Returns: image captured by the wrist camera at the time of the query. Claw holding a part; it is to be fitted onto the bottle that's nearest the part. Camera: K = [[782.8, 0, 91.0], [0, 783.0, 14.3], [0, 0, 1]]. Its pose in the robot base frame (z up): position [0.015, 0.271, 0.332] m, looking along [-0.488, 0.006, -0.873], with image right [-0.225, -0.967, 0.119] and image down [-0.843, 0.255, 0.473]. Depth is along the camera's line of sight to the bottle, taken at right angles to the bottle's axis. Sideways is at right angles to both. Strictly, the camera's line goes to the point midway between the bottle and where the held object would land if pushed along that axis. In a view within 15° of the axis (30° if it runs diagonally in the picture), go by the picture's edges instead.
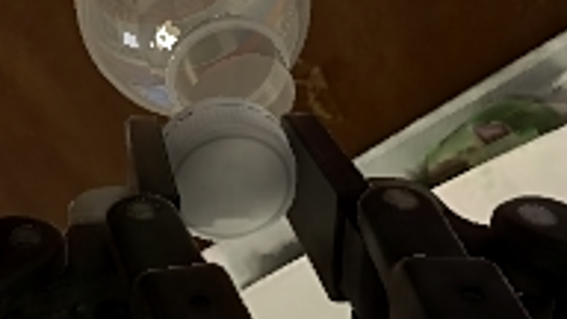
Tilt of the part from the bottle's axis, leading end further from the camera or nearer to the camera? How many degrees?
further, 9°

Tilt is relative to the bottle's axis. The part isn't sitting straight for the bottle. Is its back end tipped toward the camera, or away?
Toward

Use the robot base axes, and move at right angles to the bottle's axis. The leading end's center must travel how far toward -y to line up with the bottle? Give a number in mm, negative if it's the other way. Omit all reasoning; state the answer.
8.4

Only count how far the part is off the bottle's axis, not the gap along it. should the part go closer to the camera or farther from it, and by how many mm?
closer to the camera, 3.0 mm

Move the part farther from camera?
No

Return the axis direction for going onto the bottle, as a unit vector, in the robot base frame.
[0.00, 0.00, -1.00]

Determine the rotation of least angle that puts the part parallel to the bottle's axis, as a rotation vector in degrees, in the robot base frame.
[4, -8, 0]

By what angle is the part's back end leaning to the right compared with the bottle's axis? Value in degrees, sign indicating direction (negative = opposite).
-2
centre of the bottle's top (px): (241, 101)
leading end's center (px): (220, 156)
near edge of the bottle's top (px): (223, 59)
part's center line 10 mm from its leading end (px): (229, 182)
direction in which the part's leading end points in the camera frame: [-0.03, -0.36, 0.93]
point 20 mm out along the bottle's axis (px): (270, 158)
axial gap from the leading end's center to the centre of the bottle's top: 10.4 mm
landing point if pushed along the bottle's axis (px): (207, 127)
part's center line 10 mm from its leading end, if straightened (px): (233, 187)
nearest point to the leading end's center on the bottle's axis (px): (255, 129)
